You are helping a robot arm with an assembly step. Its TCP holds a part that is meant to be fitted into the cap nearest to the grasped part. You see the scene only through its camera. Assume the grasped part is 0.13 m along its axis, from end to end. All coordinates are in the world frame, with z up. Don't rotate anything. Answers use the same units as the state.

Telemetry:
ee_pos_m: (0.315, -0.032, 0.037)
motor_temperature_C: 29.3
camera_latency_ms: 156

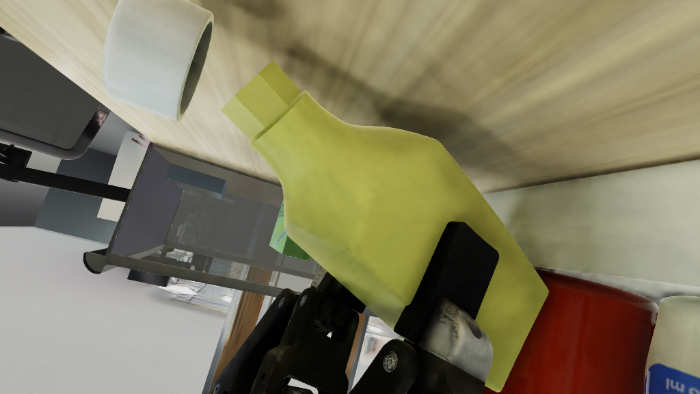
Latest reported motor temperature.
29.3 C
